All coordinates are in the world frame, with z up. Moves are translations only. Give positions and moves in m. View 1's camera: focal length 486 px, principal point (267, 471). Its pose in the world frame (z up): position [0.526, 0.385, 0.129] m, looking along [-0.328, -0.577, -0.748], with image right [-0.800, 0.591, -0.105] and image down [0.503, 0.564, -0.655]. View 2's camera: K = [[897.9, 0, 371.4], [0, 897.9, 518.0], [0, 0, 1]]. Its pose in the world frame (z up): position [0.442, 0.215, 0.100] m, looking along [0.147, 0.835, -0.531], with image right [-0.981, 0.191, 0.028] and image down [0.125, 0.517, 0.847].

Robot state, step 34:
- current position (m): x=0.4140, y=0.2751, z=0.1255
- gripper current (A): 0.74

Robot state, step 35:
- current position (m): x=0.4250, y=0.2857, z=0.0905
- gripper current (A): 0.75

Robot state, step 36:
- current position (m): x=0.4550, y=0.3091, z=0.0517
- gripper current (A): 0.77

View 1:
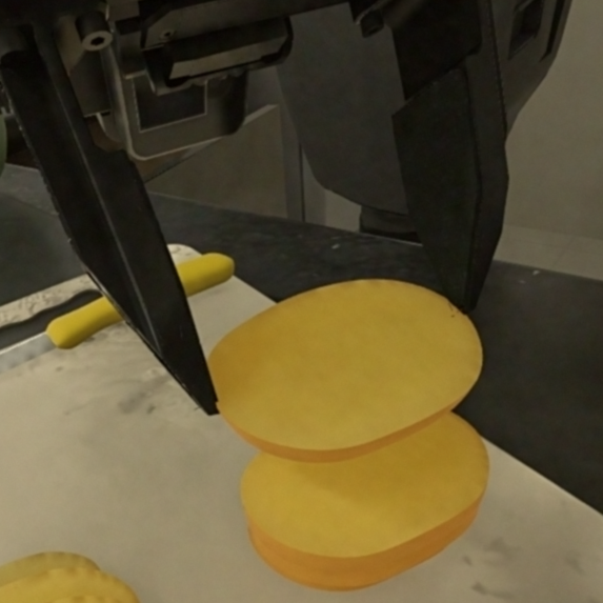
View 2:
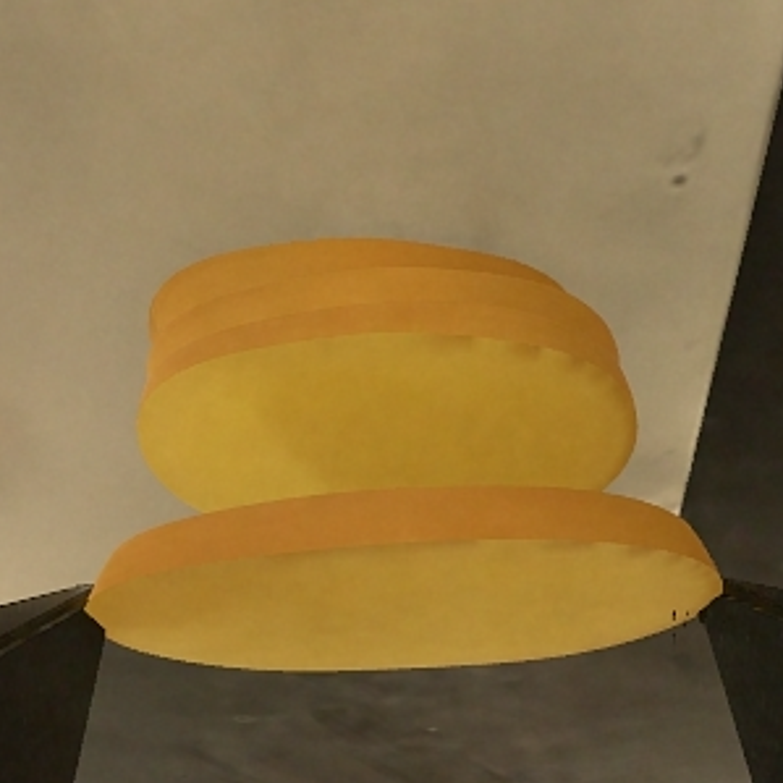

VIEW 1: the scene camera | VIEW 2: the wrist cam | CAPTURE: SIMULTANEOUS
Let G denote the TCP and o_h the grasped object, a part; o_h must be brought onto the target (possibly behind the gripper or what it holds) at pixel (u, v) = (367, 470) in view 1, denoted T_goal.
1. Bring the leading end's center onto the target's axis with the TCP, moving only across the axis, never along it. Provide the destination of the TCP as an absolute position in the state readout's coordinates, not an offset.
x=0.4576, y=0.3222, z=0.0517
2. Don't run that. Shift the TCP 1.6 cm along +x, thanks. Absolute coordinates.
x=0.4710, y=0.3091, z=0.0517
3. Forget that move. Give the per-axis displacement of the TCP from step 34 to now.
x=0.0410, y=0.0340, z=-0.0738
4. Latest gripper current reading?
0.77 A
